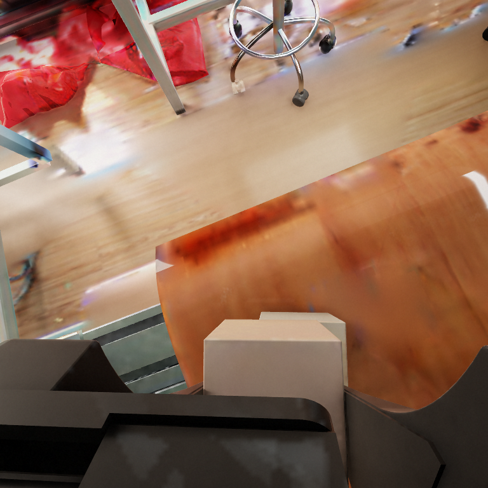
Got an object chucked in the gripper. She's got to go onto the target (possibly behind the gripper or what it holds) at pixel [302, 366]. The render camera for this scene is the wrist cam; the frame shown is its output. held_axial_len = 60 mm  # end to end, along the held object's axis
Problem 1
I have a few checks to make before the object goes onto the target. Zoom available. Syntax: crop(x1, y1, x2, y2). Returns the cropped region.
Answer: crop(100, 208, 380, 488)
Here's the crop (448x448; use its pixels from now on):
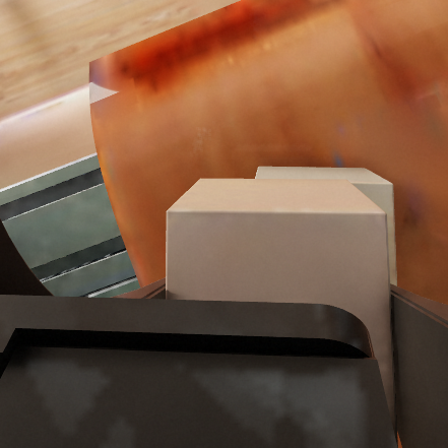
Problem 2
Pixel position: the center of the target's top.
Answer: (324, 253)
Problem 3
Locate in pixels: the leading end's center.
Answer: (273, 255)
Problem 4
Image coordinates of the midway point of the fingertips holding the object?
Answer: (271, 285)
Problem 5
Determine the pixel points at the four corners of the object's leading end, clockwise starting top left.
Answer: (199, 178), (347, 179), (353, 338), (199, 332)
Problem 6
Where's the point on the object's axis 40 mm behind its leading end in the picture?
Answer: (275, 297)
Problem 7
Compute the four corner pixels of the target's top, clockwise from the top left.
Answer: (253, 179), (394, 182), (400, 333), (253, 325)
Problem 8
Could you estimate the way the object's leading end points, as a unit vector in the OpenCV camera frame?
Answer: [0.08, 0.12, 0.99]
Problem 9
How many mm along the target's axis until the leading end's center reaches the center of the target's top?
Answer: 15.4 mm
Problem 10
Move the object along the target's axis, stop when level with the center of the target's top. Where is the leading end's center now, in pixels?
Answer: (273, 244)
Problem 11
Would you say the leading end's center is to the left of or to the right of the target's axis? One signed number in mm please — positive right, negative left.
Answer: -20.1
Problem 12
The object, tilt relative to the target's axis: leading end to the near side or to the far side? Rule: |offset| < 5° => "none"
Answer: none
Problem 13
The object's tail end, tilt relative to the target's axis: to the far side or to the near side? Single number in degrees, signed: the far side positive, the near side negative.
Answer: 0
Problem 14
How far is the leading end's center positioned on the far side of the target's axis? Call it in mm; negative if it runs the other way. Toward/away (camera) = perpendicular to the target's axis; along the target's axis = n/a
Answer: -7.1
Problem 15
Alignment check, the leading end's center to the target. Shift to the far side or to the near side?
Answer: far side
